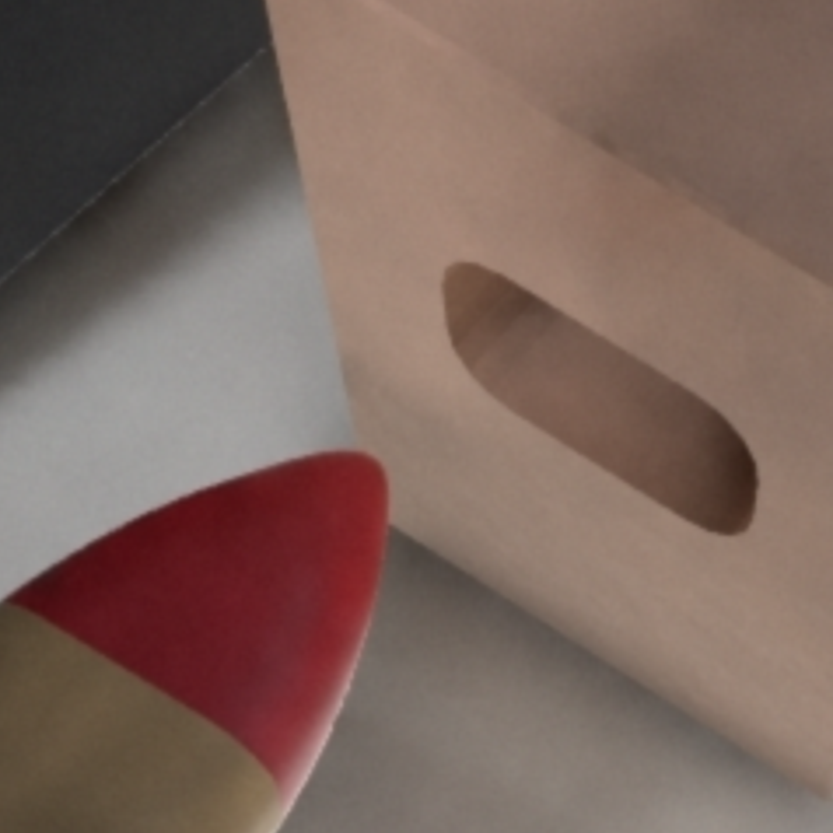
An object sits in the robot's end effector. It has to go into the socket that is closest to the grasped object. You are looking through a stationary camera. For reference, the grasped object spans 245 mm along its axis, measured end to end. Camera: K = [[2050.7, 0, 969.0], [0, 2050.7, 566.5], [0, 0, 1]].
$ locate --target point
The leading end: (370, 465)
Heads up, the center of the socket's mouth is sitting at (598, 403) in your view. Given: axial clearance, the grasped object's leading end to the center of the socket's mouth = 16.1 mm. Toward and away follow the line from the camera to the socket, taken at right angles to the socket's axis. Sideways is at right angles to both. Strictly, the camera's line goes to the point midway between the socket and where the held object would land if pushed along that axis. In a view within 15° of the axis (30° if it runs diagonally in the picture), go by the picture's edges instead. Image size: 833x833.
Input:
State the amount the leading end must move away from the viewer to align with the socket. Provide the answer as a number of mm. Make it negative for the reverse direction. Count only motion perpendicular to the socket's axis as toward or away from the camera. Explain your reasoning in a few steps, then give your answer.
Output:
Leading end at (370, 465), socket at (598, 403)
Gap along the axis ≈ 16.1 mm
Pushed straight in, it lands at (503, 319)
Its miss has a component of 2.1 px toward the viewer
Scale that way ≈ 5.38 px/mm
Offset = 2.1 / 5.38 = 0.4 mm
Final answer: 0.4
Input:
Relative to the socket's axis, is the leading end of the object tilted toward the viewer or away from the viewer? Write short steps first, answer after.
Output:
If it were straight, the object would be seen about 71° from end-on
It's seen about 65° from end-on
Its tail end leans 71 - 65 = 6° toward the viewer, so its leading end points away from the viewer
Final answer: Away
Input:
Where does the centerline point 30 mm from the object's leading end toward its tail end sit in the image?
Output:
(87, 773)
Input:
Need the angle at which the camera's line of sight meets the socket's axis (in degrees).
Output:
65 degrees
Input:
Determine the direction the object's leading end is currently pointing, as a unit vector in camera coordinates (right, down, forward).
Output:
[0.47, -0.70, 0.54]
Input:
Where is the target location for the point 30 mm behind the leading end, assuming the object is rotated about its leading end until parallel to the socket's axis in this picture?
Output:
(83, 780)
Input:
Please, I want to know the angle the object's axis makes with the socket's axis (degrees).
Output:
5 degrees
